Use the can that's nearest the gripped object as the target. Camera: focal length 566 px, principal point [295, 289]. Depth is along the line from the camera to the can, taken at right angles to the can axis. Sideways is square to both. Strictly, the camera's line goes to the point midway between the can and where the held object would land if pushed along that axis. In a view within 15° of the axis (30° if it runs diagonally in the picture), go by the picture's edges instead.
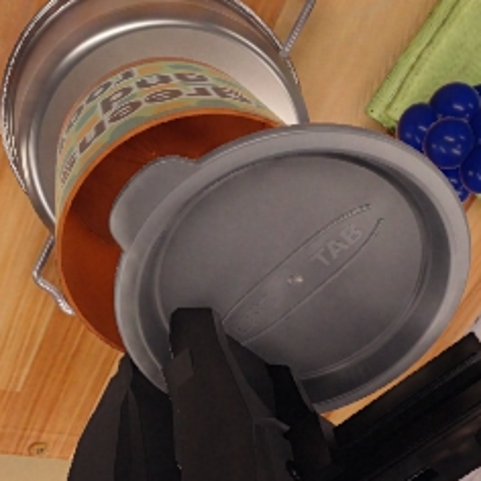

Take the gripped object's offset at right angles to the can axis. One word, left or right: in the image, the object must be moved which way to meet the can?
left

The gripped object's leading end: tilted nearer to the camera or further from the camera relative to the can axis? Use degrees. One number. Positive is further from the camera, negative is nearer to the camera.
0

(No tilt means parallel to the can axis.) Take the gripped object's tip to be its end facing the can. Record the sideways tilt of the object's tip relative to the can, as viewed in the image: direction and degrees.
Right, 7°

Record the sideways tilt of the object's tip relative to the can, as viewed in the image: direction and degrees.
Right, 7°
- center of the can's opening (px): [211, 253]
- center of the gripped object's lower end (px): [295, 280]
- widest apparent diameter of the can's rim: 283 px
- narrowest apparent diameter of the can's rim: 242 px
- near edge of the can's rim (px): [139, 130]
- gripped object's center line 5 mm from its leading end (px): [300, 296]
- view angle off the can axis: 32°
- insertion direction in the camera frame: [-0.33, -0.53, 0.78]
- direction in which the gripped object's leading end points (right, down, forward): [-0.22, -0.59, 0.78]
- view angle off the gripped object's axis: 38°
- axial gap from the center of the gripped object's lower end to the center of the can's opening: 0.0214 m
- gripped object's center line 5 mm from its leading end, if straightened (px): [303, 294]
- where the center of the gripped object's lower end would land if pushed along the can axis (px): [263, 230]
